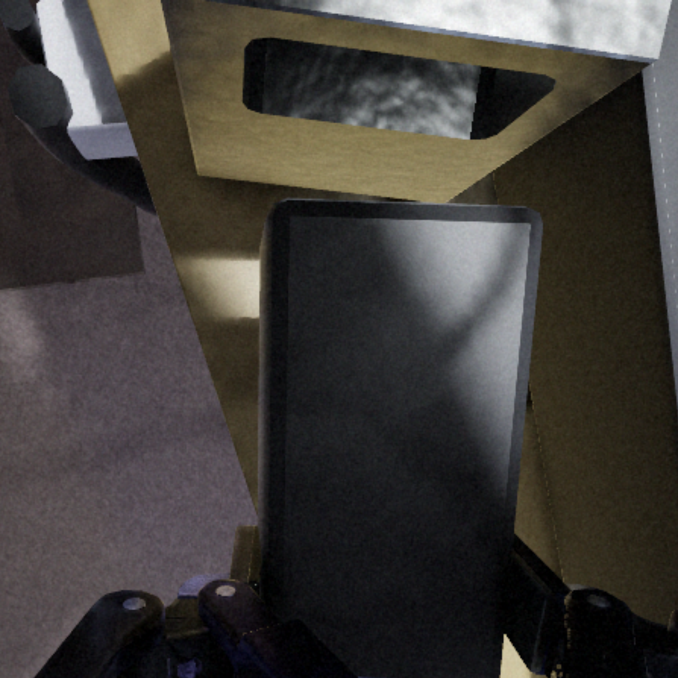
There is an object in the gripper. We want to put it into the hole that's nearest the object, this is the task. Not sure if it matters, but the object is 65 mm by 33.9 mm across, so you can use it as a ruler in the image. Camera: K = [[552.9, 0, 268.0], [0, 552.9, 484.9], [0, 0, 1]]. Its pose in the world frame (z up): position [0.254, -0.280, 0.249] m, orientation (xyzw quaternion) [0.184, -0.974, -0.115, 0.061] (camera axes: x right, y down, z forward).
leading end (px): (391, 217)
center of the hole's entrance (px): (385, 96)
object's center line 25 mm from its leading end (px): (386, 320)
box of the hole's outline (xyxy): [242, 33, 568, 142]
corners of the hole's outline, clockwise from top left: (244, 33), (568, 77), (487, 142), (242, 111)
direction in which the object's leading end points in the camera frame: [0.01, -0.98, -0.18]
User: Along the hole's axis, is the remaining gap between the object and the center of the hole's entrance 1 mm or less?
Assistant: no
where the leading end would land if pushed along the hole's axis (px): (408, 91)
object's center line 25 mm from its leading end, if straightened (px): (378, 320)
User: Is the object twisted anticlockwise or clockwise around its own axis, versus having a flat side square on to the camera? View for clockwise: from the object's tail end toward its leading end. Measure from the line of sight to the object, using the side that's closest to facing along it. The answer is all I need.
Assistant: clockwise
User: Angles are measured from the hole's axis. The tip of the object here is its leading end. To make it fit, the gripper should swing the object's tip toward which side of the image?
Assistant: Right
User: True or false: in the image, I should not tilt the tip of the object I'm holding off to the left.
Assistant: True
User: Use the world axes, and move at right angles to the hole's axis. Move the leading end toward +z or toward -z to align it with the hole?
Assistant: -z
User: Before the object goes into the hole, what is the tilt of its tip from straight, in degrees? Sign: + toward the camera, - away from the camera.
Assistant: -3°
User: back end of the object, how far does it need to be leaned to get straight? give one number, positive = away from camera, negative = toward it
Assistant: +3°
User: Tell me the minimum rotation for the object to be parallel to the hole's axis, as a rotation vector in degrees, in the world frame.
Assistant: [-4, -1, -4]
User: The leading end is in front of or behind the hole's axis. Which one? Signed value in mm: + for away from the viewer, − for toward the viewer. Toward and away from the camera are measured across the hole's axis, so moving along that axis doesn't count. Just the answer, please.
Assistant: -3.0
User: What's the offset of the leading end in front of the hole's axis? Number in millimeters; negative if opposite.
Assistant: 3.0
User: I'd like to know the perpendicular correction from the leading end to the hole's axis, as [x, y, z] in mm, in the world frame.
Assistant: [4.1, 1.3, -4.1]
